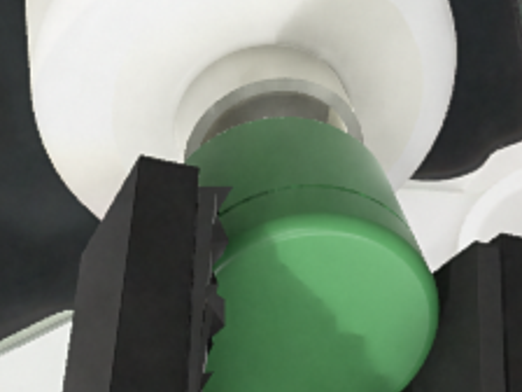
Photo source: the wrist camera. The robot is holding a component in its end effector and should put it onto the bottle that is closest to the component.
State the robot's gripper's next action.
Tilt the component's rear end 5.0° farther from the camera, pivoting on its leading end. Shift the component 2.5 mm right. Then push it straight on.
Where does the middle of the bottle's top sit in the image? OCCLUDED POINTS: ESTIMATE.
[274, 158]
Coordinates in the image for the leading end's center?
[276, 223]
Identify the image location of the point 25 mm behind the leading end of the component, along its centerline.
[309, 335]
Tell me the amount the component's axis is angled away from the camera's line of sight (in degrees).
33.0°
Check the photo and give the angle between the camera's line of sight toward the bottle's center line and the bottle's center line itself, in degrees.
35.0°
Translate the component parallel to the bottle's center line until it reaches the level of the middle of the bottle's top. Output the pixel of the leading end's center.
[258, 164]
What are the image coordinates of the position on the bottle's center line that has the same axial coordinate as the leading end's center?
[294, 216]
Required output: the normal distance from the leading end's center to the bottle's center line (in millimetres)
2.5 mm
